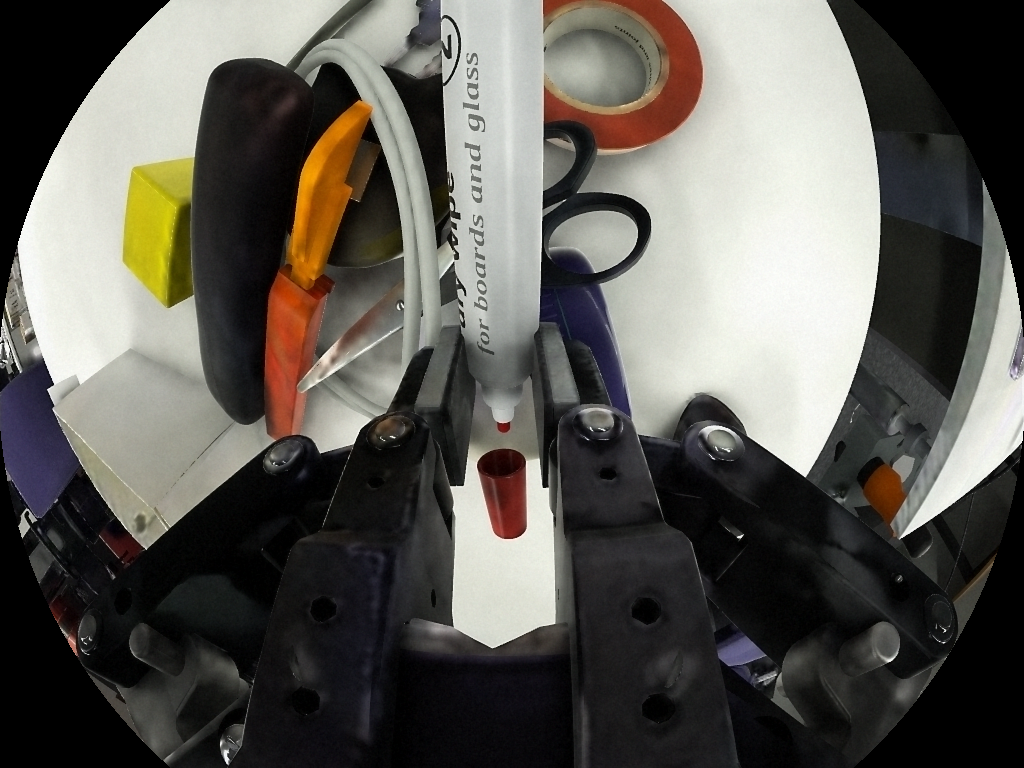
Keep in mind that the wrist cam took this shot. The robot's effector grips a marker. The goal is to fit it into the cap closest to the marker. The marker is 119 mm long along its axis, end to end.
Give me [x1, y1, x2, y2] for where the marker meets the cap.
[360, 310, 590, 540]
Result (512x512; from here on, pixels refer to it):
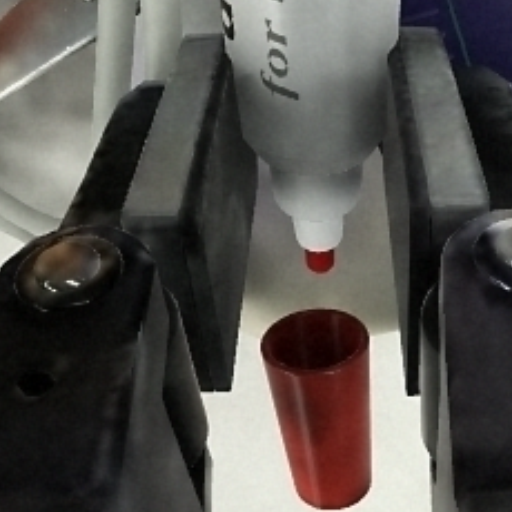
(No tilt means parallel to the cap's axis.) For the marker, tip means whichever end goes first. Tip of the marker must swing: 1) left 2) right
2
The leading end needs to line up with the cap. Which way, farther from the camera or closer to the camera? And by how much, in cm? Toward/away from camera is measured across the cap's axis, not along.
closer, 0.7 cm
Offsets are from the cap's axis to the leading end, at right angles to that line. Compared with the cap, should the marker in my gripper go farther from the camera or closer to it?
It should go closer to the camera.
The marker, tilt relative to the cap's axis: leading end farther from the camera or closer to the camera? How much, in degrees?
farther, 15 degrees
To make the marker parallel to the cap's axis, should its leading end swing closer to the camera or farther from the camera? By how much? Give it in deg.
closer, 15 degrees
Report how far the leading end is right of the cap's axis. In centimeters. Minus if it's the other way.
0.2
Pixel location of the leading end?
(320, 267)
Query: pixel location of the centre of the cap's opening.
(314, 338)
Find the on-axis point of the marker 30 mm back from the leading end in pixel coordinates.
(313, 87)
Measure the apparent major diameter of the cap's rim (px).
92 px
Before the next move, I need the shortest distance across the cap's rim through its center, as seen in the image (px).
55 px
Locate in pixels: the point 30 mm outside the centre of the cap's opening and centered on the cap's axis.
(289, 133)
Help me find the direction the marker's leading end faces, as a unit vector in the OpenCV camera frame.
[0.01, 0.77, 0.64]
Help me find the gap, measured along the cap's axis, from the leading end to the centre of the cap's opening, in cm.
0.7 cm
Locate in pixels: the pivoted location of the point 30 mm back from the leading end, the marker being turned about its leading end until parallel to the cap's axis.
(297, 59)
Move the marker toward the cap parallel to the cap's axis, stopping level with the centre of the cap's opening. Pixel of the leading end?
(324, 306)
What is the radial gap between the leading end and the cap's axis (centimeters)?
0.8 cm
